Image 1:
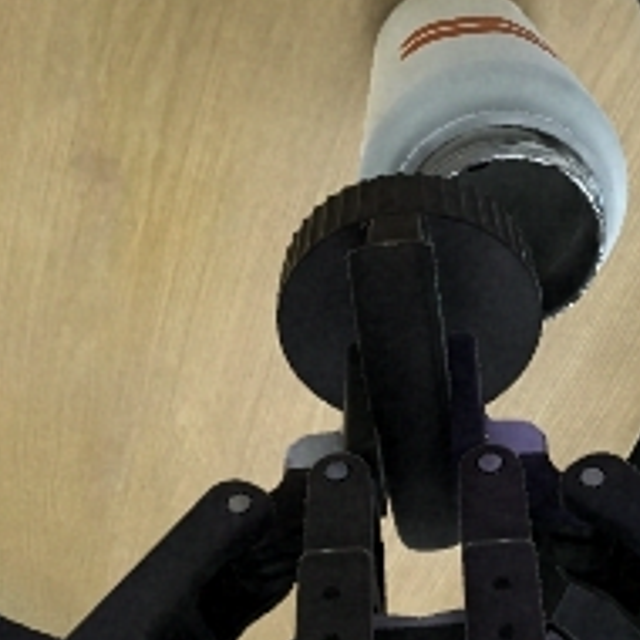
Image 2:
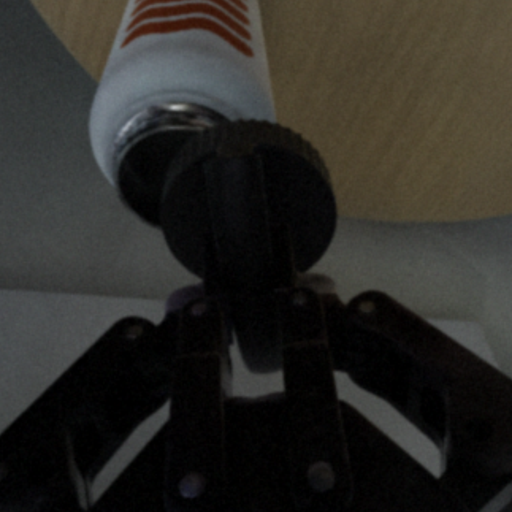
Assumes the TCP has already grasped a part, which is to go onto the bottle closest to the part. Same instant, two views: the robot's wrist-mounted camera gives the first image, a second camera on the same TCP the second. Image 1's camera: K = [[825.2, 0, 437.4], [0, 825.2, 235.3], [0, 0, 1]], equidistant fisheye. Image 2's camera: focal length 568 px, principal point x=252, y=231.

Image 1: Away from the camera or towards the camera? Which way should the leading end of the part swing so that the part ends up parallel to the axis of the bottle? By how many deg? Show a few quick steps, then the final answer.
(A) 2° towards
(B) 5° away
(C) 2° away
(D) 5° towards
If it were straight, the part would be seen about 29° from end-on
It's seen about 34° from end-on
Its back end leans 34 - 29 = 5° away from the camera, so its leading end points towards the camera
So: B
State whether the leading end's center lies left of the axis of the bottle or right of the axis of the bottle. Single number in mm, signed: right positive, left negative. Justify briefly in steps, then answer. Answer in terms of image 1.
Leading end at x=408, y=284, bottle at x=508, y=247
Gap along the axis ≈ 15.0 mm
Pushed straight on, it lands at x=407, y=259
Its miss has a component of 101.5 px left
Scale that way ≈ 3.47 px/mm
Offset = 101.5 / 3.47 = 29.3 mm
So: -29.3
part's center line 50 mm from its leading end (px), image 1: x=414, y=410
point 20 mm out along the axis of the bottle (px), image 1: x=517, y=280
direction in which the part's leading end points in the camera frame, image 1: [-0.06, -0.52, 0.86]
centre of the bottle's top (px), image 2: x=180, y=184
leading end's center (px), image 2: x=248, y=195
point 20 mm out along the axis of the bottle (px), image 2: x=178, y=213
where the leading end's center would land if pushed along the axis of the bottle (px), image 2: x=246, y=174
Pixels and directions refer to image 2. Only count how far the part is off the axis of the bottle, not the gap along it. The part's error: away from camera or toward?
Toward the camera.
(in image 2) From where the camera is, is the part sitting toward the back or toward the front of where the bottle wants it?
front
